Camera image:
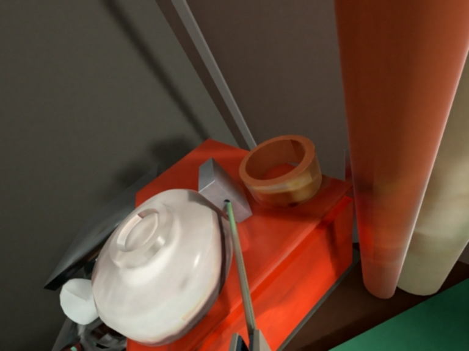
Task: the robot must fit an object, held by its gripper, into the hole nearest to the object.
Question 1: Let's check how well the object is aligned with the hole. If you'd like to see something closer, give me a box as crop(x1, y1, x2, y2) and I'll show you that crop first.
crop(190, 160, 290, 260)
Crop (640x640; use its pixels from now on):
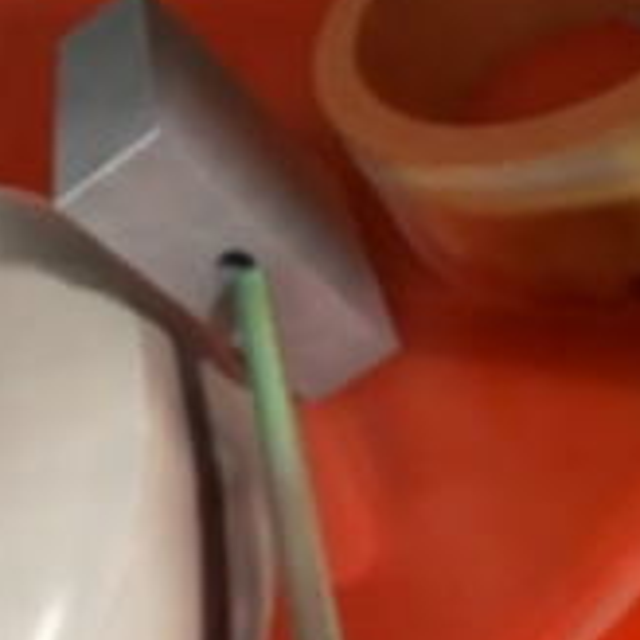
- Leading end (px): (251, 279)
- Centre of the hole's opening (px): (233, 266)
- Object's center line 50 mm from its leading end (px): (303, 567)
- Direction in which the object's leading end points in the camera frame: [-0.18, -0.72, 0.67]
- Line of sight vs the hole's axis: 44°
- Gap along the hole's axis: 2.0 mm
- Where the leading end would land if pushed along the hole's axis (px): (249, 271)
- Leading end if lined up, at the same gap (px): (235, 274)

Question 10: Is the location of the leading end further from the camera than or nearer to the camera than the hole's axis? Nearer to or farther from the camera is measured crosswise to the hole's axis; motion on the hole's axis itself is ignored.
Further

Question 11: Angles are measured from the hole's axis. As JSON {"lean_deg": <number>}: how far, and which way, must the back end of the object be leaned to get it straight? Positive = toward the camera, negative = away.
{"lean_deg": 13}
